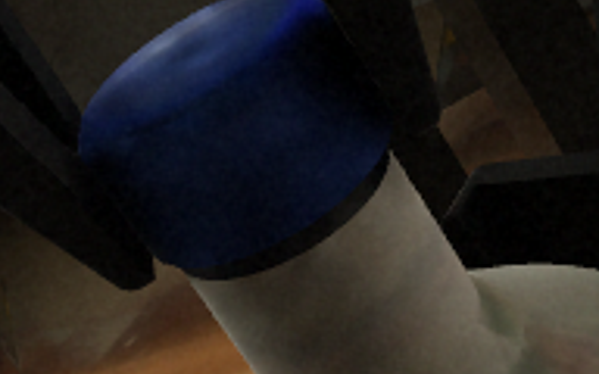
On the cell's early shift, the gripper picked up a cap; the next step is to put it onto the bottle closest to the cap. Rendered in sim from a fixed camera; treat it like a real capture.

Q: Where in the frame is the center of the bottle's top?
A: [277, 201]
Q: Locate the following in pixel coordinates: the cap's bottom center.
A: [264, 176]
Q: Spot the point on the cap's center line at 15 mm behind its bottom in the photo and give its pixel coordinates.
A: [186, 64]
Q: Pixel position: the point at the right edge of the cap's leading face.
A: [385, 99]
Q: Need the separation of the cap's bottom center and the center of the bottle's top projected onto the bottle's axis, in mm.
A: 2.5 mm
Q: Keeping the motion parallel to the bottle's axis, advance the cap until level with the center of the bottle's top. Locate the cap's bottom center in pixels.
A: [276, 194]
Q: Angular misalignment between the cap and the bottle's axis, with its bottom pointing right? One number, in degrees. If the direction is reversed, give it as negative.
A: 1
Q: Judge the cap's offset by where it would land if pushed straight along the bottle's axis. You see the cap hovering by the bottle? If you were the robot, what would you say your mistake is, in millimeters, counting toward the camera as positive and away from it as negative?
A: -1.7 mm
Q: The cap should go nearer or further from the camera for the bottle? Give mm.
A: Nearer, 1.7 mm.
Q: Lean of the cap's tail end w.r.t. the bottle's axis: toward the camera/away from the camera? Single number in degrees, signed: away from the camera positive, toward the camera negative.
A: -1
